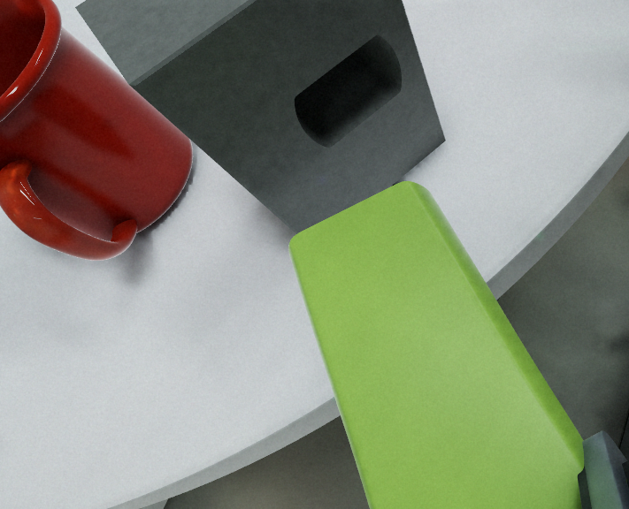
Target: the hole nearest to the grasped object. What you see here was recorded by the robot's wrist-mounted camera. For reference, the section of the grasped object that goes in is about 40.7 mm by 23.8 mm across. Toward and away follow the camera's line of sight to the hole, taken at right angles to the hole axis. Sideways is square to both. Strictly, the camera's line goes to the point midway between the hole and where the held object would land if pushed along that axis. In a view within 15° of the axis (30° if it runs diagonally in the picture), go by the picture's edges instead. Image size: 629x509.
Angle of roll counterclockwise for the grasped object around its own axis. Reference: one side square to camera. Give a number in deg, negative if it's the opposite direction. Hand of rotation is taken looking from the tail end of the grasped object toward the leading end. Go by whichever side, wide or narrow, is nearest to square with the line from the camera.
7
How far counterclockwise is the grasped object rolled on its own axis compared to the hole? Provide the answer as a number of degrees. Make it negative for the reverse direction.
0
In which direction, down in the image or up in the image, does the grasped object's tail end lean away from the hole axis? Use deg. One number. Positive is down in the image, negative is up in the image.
17
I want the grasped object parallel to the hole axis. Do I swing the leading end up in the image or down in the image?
Down
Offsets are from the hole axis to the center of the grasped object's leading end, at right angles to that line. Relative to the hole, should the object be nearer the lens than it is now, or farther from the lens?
Farther
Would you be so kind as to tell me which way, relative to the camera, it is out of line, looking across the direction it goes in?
Toward the camera
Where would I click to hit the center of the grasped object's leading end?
(364, 227)
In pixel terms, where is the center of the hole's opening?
(352, 94)
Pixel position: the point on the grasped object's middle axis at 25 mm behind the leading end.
(403, 314)
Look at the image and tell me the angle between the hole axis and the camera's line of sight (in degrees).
42
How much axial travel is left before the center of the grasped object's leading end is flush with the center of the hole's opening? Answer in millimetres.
59.1 mm
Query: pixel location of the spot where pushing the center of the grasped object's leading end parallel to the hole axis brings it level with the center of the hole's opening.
(258, 113)
